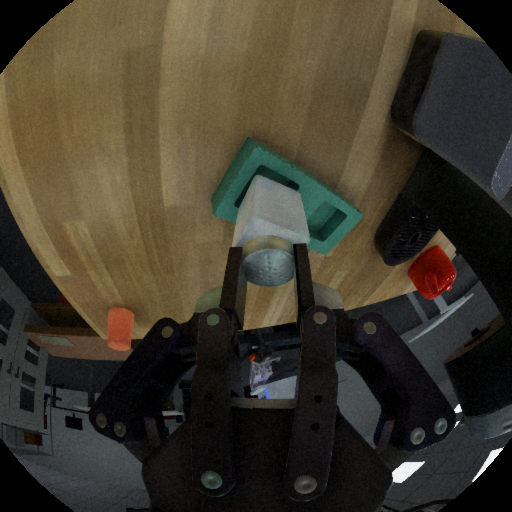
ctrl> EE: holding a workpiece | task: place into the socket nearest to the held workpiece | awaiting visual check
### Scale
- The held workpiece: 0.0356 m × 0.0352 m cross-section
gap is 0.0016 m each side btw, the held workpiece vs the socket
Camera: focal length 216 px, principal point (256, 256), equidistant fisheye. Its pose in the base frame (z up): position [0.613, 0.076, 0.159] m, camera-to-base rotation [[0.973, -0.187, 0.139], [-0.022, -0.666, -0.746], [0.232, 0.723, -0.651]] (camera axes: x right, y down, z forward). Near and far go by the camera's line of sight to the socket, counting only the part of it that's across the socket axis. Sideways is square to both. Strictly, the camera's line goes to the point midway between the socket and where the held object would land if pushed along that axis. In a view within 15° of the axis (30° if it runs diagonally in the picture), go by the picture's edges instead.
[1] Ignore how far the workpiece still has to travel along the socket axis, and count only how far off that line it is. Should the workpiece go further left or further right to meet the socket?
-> right
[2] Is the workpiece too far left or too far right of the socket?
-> left
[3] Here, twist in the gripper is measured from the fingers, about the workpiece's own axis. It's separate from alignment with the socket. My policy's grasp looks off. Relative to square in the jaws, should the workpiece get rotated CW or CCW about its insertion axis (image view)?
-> CCW
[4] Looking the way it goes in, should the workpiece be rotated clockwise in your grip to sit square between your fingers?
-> No
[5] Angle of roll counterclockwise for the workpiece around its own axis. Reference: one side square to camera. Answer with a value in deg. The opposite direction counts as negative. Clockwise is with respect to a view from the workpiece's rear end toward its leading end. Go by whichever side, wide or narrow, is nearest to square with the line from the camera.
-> -26.2
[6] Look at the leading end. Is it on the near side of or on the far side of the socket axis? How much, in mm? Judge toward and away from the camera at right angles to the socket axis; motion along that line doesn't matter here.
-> 1.3 mm to the far side
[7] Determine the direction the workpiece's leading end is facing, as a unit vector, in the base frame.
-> [0.27, -0.03, -0.96]
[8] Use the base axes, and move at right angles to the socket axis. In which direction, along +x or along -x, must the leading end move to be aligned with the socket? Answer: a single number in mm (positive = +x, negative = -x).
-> 0.9
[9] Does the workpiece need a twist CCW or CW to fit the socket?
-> It needs a 9.2° twist CW.
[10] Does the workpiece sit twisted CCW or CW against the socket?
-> It sits twisted 9.2° CCW.
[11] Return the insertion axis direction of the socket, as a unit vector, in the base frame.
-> [0.00, 0.00, -1.00]
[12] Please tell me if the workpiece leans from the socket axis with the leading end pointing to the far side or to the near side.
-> far side
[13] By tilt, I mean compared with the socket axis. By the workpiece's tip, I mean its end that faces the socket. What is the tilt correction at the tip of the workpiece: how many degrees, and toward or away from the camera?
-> 7.9° toward the camera
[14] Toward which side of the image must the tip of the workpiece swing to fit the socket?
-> Left
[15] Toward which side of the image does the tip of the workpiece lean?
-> Right
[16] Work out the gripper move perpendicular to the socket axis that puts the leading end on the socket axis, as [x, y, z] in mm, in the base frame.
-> [0.9, 1.8, 0.0]
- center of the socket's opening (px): (267, 195)
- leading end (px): (268, 201)
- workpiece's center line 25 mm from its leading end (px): (268, 222)
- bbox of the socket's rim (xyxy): [232, 163, 301, 221]
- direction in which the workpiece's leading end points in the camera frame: [0.04, -0.73, 0.68]
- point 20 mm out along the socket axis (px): (275, 210)
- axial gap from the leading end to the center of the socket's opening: 6.0 mm
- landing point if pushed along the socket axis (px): (266, 197)
